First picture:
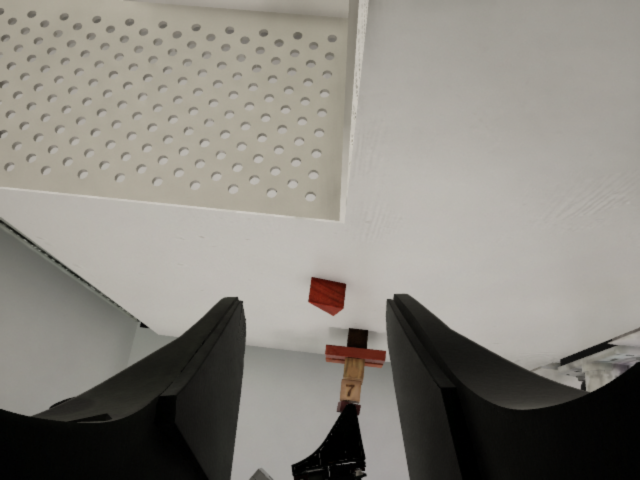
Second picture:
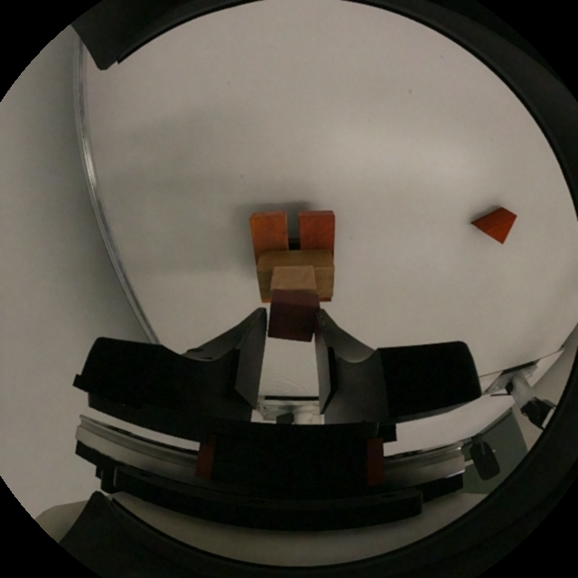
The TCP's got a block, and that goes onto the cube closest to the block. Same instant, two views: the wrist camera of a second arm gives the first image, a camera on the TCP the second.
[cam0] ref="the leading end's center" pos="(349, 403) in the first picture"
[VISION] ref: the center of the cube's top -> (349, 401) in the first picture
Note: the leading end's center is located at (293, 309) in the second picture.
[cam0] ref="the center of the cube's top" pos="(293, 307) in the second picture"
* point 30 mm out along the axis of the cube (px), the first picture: (347, 423)
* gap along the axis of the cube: 2.4 mm
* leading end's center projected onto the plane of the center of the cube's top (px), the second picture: (293, 307)
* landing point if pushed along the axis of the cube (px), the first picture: (349, 401)
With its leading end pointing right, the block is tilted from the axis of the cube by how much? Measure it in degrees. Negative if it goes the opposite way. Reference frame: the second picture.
1
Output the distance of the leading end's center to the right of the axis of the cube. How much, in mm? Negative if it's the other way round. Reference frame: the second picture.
-0.6
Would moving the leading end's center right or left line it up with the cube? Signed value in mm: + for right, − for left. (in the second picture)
0.6
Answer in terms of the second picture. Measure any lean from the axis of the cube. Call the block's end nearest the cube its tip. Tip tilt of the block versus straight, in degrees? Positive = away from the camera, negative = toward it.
+5°
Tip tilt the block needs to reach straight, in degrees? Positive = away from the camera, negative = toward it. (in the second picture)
-5°
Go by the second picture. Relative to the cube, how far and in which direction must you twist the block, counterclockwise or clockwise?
Twist it 11° counterclockwise.
